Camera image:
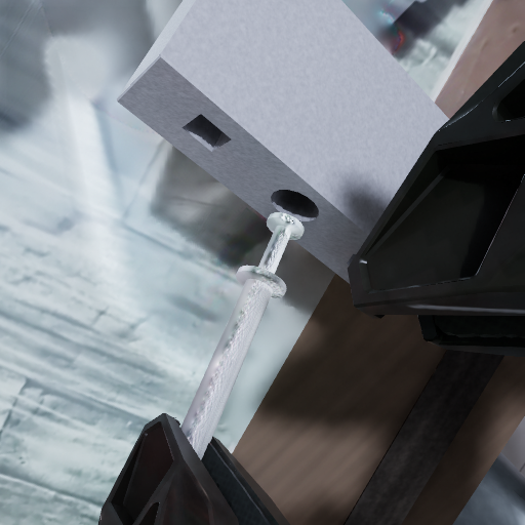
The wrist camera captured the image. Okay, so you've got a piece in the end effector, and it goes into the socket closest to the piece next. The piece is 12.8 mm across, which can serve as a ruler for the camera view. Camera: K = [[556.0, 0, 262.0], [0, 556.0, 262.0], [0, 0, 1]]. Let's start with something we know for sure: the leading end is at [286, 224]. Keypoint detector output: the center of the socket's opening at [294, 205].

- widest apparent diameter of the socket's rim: 51 px
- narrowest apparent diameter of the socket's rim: 26 px
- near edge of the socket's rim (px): [300, 193]
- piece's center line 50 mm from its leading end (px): [208, 403]
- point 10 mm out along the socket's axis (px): [281, 235]
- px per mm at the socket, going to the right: 3.7
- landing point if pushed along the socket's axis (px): [297, 198]
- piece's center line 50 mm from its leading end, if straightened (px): [207, 403]

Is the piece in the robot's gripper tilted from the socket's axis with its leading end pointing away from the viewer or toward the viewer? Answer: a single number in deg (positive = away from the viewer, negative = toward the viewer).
1

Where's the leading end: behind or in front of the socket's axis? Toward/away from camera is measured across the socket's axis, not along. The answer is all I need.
in front

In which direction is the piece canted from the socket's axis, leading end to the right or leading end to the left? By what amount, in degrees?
0°
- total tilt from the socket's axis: 1°
